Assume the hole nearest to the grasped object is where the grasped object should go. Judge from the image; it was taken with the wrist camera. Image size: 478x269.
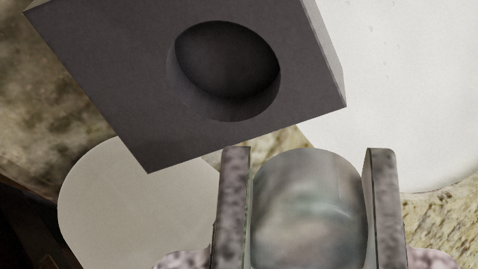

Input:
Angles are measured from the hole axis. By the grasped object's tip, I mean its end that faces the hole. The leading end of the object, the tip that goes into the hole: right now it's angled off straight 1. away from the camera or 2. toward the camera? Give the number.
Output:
1
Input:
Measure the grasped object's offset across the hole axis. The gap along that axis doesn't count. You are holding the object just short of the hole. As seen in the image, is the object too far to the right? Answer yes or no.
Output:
Yes
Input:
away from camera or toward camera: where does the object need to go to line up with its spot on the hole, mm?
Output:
toward camera, 14.3 mm
